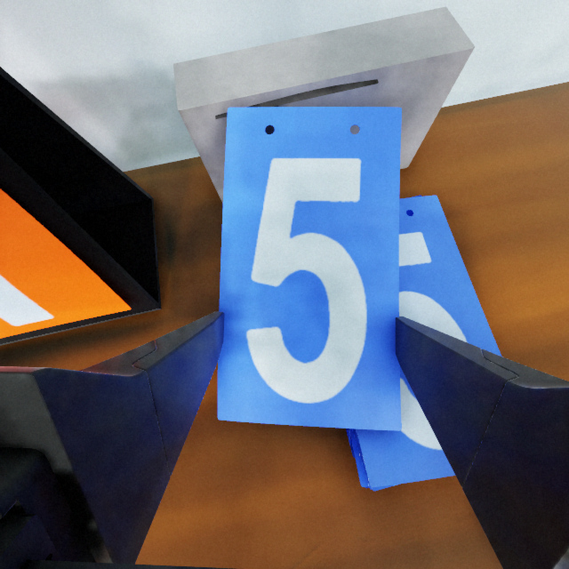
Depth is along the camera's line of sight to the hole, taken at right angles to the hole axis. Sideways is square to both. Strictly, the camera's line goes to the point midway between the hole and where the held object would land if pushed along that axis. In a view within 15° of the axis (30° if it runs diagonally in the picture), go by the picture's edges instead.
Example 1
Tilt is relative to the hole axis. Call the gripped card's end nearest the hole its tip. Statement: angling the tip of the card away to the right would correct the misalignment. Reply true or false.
false

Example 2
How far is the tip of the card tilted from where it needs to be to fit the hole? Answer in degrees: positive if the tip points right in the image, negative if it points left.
+17.7°

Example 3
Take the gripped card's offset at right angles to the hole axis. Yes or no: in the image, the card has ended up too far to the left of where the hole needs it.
No

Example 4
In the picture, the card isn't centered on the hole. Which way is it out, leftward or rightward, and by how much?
Rightward, 5.4 mm

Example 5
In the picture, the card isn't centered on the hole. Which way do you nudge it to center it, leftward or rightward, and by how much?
Leftward, 5.4 mm

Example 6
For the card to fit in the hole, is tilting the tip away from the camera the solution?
Yes

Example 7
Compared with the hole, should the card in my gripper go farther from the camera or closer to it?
It should go farther from the camera.
